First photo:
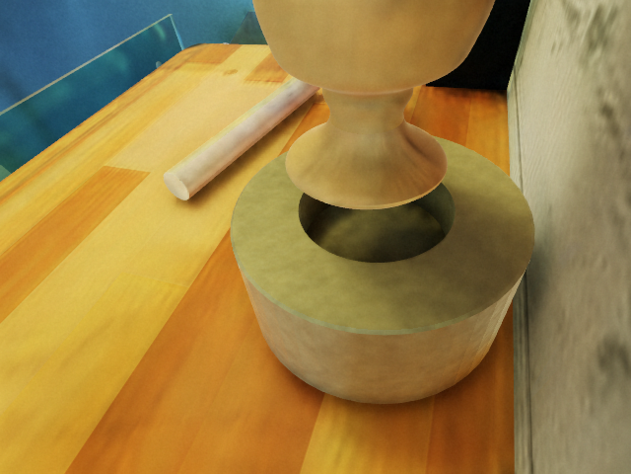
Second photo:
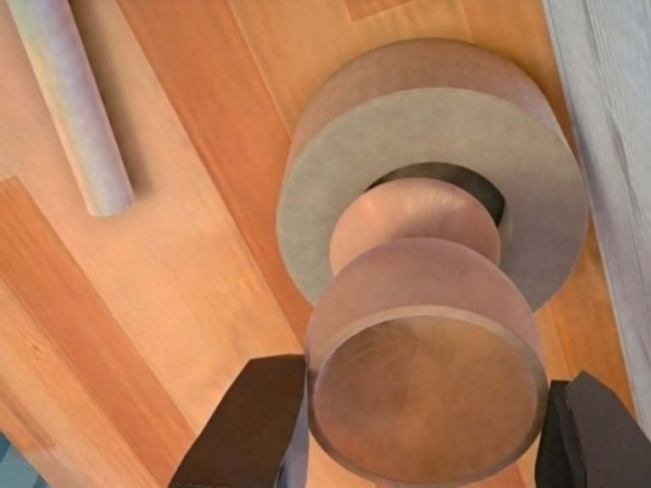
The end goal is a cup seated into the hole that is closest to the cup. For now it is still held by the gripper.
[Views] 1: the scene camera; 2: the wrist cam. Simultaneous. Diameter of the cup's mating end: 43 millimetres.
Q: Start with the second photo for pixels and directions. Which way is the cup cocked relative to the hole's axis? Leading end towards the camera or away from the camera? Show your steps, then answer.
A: Leading end at [413, 250]
50 mm back along its center line: [422, 379]
If it were straight, that would be at [422, 391]
The difference has a component of 12.1 px towards the camera
At about 3.63 px/mm, that's 12.1 / 3.63 = 3.3 mm
Its tail end leans asin(3.3 / 50) = 4° that way, so its leading end points away from the camera
=> away
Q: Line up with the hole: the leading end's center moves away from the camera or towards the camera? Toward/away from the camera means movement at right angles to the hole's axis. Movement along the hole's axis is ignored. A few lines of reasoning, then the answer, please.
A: The second photo: leading end at [413, 250], hole at [429, 234]
The first photo: leading end at [364, 164], hole at [374, 204]
Let g be the gap along the axis, d the offset away from the second photo's camera, and s the offset to the right in the second photo
s ≈ -4.4 mm
In the second photo it looks 3.8 mm out along the axis: 0.55 g + 0.83 d + 0.02 s = 3.8
In the first photo it looks 10.8 mm out along the axis: 0.76 g - 0.59 d - 0.28 s = 10.8
Solving: g = 10.7 mm, d = -2.4 mm
=> away
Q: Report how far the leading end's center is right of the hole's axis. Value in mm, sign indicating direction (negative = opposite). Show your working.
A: Leading end at [413, 250], hole at [429, 234]
Gap along the axis ≈ 10.7 mm
Pushed straight in, it lands at [412, 228]
Its miss has a component of 16.6 px left
Scale that way ≈ 3.75 px/mm
Offset = 16.6 / 3.75 = 4.4 mm
=> -4.4
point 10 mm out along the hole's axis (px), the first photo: [375, 175]
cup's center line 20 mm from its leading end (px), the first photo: [367, 92]
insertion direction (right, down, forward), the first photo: [0.09, 0.70, 0.71]
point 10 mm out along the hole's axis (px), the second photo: [431, 255]
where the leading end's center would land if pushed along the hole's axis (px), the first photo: [364, 195]
